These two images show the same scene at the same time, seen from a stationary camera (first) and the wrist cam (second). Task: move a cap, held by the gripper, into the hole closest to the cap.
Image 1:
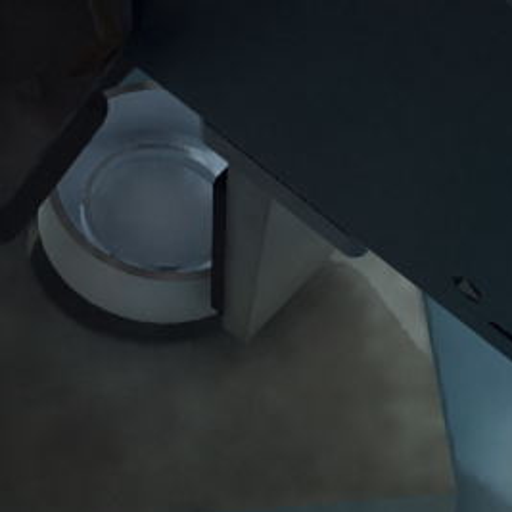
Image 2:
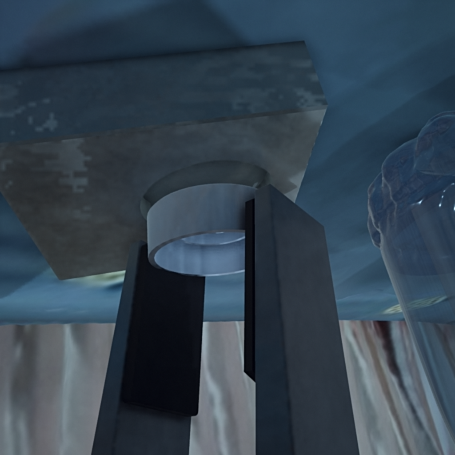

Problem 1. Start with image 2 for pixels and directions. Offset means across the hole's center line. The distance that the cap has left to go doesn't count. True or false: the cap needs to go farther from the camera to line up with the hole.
False

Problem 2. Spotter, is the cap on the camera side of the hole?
No

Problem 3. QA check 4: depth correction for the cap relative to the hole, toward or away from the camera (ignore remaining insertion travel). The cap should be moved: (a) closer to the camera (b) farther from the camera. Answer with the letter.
a

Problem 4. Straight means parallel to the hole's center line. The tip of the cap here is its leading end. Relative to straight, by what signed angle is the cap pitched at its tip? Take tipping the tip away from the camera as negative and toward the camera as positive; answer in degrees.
+4°

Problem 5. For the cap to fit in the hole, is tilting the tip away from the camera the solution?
Yes

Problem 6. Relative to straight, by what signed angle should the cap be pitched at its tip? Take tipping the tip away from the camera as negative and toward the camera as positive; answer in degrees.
-4°

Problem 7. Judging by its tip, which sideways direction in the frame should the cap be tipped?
Left

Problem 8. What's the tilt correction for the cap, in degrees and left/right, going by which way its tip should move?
6° left
